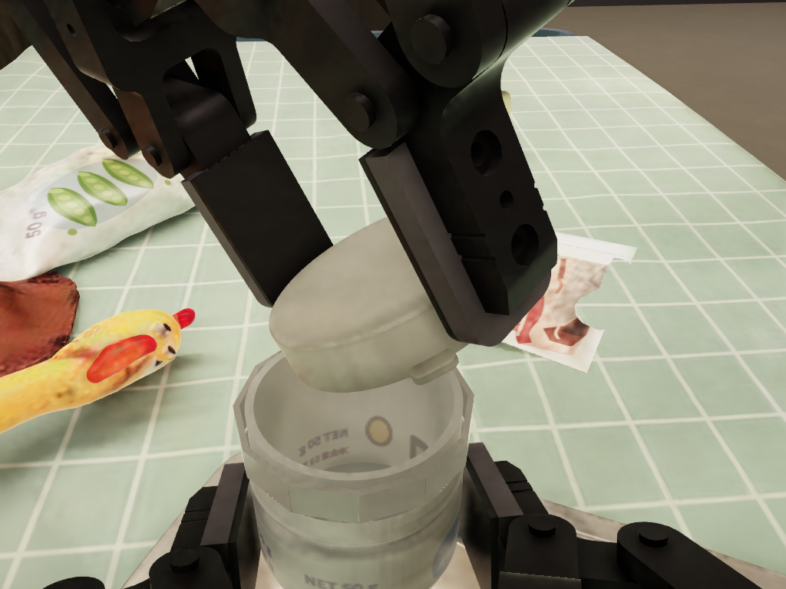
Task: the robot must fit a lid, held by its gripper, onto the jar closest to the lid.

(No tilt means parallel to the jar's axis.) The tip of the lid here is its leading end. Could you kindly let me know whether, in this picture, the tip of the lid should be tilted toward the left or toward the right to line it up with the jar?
The tip should be tilted toward the left.

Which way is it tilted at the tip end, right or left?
right

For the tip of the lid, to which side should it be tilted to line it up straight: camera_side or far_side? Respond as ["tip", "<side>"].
["tip", "far_side"]

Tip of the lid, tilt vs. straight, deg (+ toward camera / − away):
8°

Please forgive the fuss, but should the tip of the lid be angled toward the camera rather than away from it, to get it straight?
No

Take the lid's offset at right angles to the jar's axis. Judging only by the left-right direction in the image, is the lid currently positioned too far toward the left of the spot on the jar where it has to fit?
No

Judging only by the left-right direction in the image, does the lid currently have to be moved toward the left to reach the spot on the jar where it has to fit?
Yes

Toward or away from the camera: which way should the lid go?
Toward the camera
